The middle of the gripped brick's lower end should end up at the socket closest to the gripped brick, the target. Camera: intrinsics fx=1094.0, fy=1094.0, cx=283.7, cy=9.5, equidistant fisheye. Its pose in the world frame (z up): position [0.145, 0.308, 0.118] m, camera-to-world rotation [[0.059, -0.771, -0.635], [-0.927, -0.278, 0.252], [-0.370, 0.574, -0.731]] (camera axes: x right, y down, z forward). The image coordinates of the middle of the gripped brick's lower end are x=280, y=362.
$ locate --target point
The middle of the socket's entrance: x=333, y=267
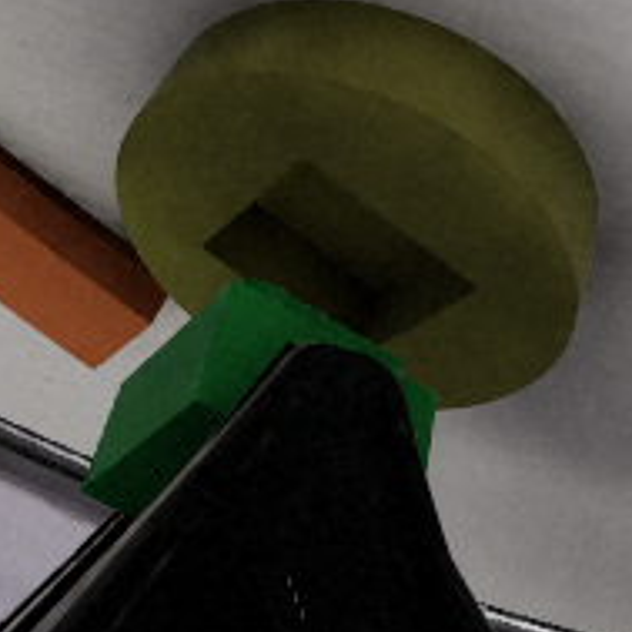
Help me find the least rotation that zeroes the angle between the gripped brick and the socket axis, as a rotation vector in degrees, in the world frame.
[-10, -5, 0]

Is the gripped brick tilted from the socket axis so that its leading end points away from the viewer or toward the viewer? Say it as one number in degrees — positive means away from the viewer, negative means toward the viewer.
7

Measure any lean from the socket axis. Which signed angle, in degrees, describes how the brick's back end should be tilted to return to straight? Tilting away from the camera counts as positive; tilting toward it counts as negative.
+7°

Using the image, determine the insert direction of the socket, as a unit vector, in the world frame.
[0.00, 0.00, -1.00]

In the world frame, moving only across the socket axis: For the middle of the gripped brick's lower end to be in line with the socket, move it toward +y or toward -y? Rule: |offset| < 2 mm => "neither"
neither

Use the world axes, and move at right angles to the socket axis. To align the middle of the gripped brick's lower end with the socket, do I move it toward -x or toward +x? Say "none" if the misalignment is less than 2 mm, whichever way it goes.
-x

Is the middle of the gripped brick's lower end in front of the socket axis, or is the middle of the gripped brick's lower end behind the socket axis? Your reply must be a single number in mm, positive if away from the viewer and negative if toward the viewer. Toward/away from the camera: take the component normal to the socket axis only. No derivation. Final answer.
-5

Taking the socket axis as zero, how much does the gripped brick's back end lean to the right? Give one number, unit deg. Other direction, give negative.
9

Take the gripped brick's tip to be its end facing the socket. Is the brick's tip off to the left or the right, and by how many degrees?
The left, 9°

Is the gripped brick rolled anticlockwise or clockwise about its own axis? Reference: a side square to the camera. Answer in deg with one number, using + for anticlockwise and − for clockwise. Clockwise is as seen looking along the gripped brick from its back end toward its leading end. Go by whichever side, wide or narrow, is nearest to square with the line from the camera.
-24
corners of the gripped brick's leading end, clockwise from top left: x=154, y=357, x=250, y=269, x=415, y=364, x=305, y=440
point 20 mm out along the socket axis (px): x=284, y=369
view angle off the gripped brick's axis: 53°
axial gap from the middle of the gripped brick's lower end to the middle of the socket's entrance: 22 mm
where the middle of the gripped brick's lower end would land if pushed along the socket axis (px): x=335, y=248
